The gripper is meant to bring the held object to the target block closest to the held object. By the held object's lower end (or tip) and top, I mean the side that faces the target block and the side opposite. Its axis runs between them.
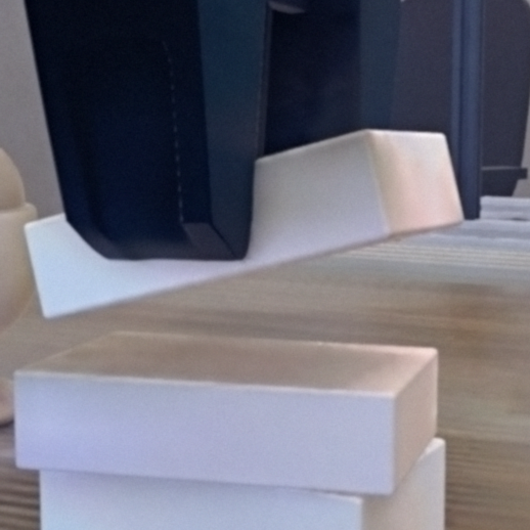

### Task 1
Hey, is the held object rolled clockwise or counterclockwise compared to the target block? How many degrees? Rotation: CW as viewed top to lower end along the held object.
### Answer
10° clockwise
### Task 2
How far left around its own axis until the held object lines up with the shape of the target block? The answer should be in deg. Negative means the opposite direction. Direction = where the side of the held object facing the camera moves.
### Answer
-10
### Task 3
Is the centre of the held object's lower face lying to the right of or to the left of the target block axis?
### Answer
right
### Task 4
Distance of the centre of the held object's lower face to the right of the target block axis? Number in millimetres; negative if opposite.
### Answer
3.4
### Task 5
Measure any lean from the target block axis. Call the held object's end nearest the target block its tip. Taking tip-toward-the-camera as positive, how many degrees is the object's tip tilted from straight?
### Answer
10 degrees
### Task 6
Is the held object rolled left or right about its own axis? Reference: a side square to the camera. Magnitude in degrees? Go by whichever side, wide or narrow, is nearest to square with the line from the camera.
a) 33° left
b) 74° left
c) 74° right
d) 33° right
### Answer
a
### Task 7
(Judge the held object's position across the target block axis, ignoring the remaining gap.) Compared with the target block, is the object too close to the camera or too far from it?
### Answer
Too close
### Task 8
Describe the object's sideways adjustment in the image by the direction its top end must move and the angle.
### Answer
Right, 12°
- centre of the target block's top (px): (238, 358)
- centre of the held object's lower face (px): (260, 270)
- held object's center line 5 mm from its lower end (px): (253, 239)
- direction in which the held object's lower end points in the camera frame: [0.22, 0.97, -0.01]
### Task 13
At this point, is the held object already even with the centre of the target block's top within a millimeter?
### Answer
no
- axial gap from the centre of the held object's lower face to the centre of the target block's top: 14.5 mm
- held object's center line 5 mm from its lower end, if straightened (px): (260, 238)
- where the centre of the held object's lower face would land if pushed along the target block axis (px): (260, 361)
